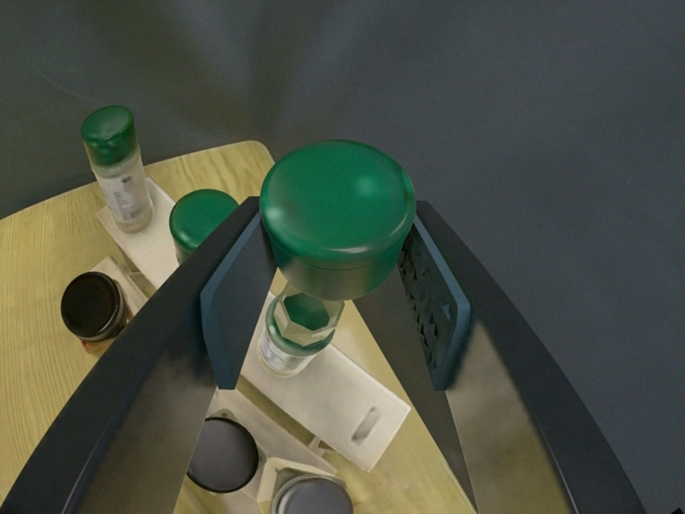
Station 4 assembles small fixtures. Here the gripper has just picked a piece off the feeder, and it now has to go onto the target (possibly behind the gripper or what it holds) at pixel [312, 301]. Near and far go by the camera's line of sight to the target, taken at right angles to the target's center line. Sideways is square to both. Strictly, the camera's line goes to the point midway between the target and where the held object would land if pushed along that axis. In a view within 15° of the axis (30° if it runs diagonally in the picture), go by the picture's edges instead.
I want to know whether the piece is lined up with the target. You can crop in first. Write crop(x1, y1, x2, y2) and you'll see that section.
crop(170, 160, 440, 430)
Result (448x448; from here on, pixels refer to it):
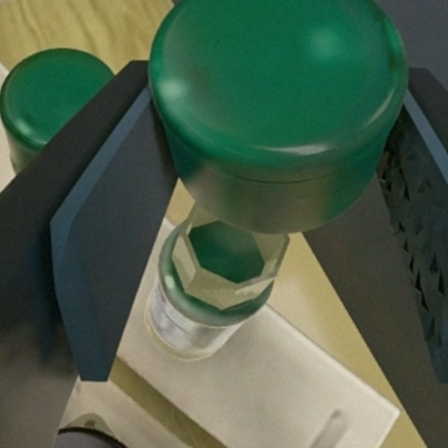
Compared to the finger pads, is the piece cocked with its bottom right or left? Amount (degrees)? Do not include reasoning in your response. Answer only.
Left, 1°
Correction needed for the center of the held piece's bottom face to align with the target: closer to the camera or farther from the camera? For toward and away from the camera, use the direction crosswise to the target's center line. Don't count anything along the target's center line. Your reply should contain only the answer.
Farther
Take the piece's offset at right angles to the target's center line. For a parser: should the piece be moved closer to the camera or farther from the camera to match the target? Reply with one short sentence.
It should be moved farther from the camera.
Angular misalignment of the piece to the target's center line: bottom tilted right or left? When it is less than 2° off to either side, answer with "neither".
Right
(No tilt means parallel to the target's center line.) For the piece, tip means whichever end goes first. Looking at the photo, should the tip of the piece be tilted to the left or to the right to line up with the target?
To the left.
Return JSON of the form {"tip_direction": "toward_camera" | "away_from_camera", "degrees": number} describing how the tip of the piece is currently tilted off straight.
{"tip_direction": "away_from_camera", "degrees": 7}
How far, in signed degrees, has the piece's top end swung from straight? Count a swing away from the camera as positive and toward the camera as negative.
-7°
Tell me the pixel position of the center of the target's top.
(236, 235)
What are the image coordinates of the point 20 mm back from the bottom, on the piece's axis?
(278, 61)
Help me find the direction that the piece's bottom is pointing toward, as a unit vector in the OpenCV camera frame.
[-0.03, 0.49, 0.87]
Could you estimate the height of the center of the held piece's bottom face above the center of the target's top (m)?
0.0546 m
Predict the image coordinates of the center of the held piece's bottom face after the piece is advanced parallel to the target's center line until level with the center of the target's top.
(215, 252)
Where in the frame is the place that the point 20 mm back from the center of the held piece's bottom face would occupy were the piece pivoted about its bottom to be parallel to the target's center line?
(316, 63)
